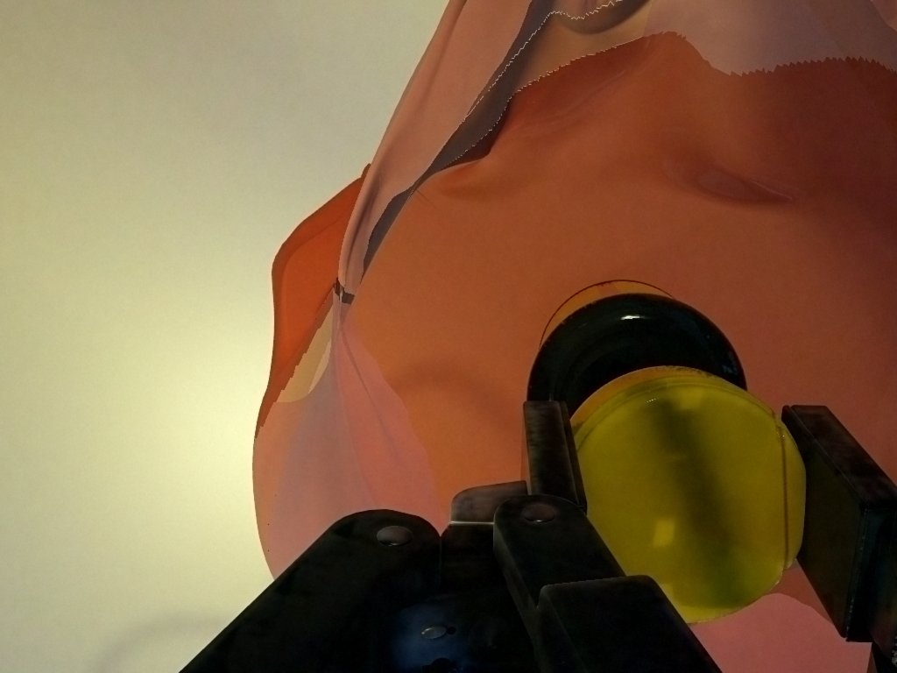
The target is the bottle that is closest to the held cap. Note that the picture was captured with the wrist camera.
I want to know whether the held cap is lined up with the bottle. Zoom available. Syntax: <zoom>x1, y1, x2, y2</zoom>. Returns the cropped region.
<zoom>470, 240, 870, 640</zoom>
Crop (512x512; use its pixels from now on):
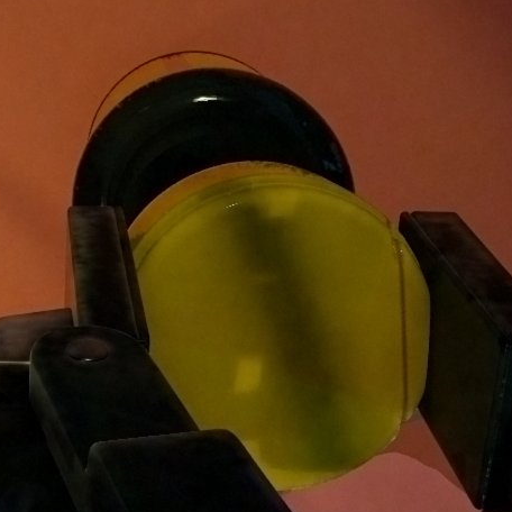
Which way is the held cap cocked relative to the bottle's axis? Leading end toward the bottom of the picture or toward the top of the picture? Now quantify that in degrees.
up, 2°
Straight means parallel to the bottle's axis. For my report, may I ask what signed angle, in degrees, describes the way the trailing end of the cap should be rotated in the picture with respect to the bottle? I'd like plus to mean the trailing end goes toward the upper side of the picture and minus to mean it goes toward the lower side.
+2°
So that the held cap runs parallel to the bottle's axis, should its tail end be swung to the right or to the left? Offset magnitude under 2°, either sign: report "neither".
left
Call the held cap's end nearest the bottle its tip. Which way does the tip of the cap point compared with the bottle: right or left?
Left
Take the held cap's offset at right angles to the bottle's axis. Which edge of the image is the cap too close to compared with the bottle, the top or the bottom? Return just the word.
bottom
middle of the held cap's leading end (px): (251,304)
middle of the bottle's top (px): (222,237)
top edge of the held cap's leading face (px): (255,160)
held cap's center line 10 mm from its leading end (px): (267,326)
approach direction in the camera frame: [0.13, -0.10, 0.99]
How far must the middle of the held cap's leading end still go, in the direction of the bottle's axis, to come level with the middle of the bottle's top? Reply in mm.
Hard to tell when looking along the axis: about 16 to 37 mm. A look from the side would help.
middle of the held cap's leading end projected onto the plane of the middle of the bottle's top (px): (236,265)
